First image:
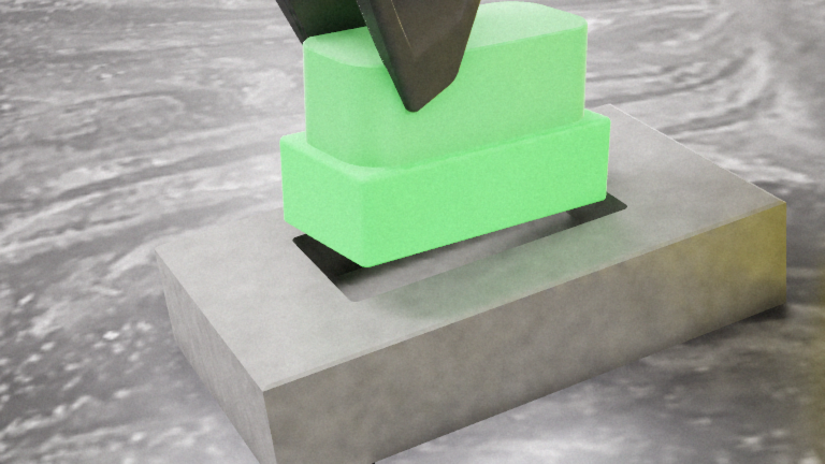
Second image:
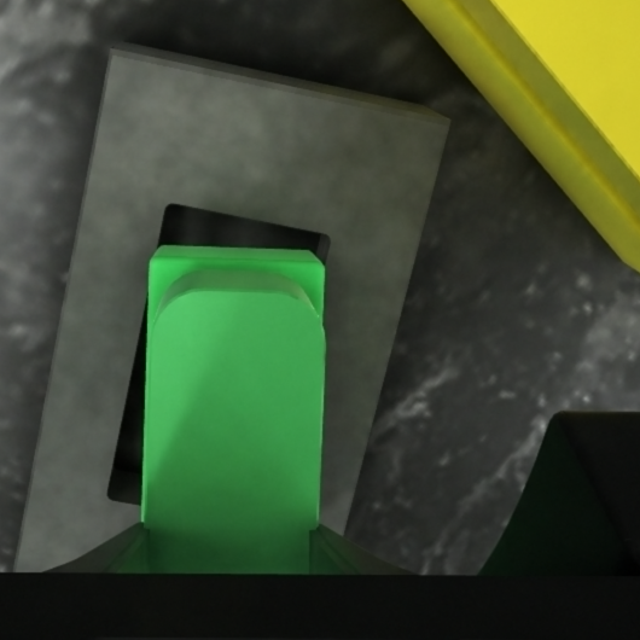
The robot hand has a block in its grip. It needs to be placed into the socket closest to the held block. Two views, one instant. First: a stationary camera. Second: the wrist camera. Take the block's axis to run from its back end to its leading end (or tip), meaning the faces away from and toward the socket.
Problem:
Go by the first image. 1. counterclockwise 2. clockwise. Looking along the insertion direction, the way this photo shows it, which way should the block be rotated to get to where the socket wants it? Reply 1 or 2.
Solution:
2
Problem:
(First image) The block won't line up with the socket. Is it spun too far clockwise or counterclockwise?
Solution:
It's spun 10° too far counterclockwise.
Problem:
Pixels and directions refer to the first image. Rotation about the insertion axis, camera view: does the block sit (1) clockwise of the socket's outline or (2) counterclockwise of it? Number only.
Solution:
2
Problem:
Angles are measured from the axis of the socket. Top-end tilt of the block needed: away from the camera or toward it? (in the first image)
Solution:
The top end needs tilting 6° toward the camera.
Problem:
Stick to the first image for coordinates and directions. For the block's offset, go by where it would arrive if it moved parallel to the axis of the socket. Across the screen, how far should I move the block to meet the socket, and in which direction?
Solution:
2 mm to the right
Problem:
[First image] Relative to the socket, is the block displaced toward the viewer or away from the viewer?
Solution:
Toward the viewer
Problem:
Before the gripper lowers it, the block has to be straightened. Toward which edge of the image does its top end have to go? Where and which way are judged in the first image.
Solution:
Left
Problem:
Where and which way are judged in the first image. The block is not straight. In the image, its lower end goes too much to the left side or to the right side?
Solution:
left
